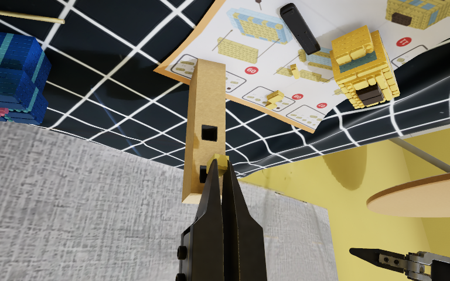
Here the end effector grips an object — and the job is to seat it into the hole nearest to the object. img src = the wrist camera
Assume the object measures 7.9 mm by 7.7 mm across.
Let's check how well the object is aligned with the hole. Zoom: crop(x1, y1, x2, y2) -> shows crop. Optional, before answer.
crop(140, 130, 240, 230)
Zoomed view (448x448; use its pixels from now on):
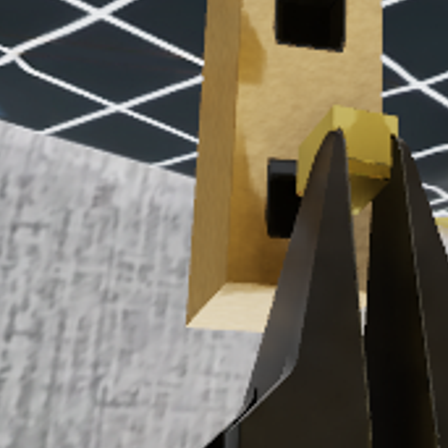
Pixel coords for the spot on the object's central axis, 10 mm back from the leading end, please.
(360, 147)
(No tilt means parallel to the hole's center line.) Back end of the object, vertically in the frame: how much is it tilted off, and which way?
7°, up
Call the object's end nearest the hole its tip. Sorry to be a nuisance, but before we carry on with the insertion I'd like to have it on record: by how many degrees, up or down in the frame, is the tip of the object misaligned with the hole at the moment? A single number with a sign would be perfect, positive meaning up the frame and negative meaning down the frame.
-7°
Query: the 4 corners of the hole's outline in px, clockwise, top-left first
(271, 161), (340, 168), (339, 239), (268, 233)
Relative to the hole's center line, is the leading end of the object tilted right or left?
left
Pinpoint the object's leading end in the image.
(327, 182)
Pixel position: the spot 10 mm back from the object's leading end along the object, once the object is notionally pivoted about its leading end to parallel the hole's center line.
(352, 156)
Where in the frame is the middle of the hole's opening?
(305, 200)
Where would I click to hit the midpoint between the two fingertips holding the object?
(359, 119)
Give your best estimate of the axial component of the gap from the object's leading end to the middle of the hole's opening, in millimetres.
8.5
